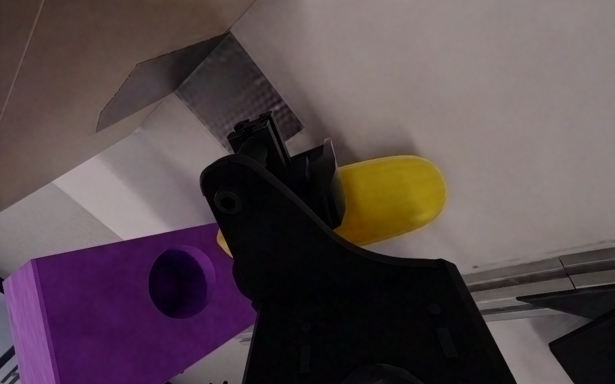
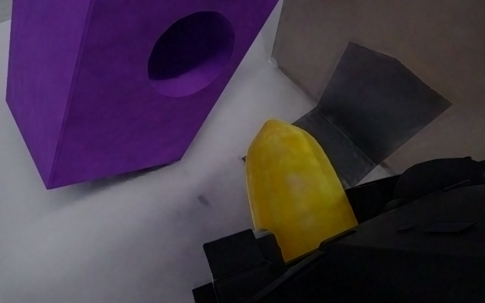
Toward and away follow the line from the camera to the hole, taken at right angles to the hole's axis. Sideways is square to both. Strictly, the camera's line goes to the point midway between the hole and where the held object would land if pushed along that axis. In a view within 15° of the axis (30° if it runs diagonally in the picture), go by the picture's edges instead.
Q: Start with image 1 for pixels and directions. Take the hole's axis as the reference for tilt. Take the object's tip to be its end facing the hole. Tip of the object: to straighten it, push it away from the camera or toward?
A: Away
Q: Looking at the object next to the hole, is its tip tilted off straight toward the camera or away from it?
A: Its tip is tilted off toward the camera.
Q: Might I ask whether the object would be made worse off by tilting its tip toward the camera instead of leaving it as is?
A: Yes
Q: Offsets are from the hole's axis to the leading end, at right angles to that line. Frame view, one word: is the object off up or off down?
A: up
